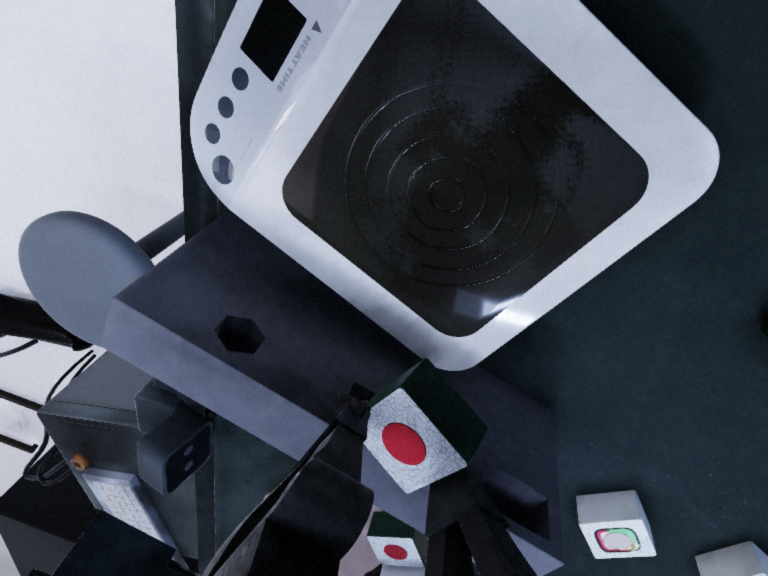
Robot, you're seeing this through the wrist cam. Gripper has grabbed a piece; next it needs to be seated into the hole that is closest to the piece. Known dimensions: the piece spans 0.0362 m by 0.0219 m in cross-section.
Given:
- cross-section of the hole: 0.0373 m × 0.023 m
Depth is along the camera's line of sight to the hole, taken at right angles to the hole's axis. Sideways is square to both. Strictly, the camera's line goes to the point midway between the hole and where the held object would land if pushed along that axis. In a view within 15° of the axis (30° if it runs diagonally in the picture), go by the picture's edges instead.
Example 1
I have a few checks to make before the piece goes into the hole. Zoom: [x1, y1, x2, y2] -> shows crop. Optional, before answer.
[200, 276, 500, 576]
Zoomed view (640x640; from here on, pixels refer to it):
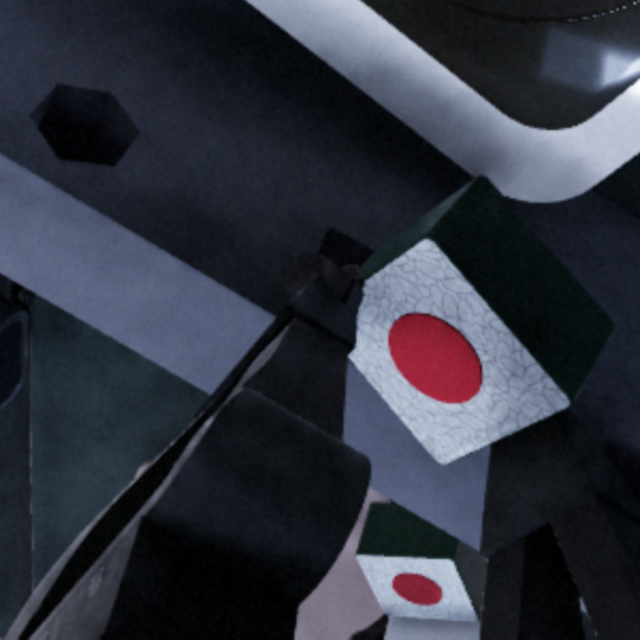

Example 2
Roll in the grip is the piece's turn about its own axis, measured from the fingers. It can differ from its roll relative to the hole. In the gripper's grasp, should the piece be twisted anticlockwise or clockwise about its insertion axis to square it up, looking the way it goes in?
Anticlockwise

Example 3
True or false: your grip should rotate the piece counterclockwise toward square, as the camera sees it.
True

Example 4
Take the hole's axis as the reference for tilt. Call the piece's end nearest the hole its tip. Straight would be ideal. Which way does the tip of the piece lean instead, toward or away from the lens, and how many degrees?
Away from the lens, 3°

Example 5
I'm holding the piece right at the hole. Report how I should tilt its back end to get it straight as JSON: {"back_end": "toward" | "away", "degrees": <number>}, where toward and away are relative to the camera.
{"back_end": "away", "degrees": 3}

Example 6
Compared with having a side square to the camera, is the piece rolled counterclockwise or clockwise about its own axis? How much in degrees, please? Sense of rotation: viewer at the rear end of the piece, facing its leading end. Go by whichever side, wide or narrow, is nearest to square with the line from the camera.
Counterclockwise, 16 degrees

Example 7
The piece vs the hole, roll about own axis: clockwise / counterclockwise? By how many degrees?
Clockwise, 17 degrees

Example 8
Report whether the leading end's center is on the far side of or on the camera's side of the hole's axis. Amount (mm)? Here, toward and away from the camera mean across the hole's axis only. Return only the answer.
Camera's side, 16.8 mm

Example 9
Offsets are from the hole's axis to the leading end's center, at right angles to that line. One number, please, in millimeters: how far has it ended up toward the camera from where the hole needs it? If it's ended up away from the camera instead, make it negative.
+16.8 mm

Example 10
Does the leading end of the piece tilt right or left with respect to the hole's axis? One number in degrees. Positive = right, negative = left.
-9

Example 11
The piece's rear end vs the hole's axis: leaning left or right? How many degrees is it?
Right, 9 degrees

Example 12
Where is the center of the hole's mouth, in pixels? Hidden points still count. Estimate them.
(388, 305)

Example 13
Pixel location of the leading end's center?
(404, 356)

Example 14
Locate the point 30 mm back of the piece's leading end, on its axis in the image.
(502, 297)

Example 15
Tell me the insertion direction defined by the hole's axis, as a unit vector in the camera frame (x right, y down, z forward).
[-0.48, 0.68, 0.56]

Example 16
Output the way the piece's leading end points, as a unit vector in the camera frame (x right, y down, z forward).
[-0.56, 0.54, 0.62]

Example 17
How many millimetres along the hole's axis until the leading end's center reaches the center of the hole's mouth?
10.7 mm

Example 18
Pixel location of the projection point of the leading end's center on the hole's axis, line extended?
(413, 278)

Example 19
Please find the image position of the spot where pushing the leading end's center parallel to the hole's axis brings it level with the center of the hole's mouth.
(377, 383)
